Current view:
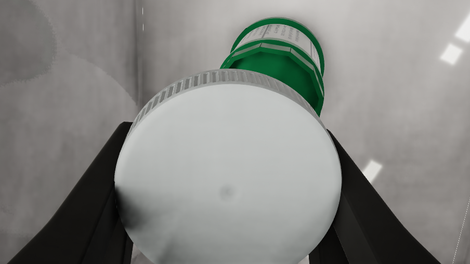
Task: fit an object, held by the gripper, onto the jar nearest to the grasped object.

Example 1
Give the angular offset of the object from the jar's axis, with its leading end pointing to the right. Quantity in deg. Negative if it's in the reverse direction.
-11
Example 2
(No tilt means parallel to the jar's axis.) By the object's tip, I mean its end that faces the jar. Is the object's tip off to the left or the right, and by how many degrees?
The left, 11°
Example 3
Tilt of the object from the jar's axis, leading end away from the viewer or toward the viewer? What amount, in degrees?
5 deg away
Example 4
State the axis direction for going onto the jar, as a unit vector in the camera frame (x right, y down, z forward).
[0.14, -0.35, 0.93]
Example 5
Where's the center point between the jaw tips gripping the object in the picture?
[225, 140]
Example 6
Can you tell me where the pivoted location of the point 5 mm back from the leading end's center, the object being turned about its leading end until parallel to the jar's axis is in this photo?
[223, 183]
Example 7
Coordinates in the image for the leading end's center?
[228, 170]
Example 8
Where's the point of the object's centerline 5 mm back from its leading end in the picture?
[229, 182]
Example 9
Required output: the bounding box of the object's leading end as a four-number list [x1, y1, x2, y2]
[122, 68, 330, 258]
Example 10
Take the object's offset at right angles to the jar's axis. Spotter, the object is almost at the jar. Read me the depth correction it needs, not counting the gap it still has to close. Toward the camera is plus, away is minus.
-3.3 mm
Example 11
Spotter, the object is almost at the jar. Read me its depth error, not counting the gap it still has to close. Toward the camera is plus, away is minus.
+3.3 mm
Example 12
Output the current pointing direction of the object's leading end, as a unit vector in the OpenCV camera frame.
[-0.06, -0.32, 0.94]
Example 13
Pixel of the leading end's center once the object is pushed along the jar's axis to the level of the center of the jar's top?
[257, 89]
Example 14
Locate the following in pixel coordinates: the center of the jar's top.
[266, 102]
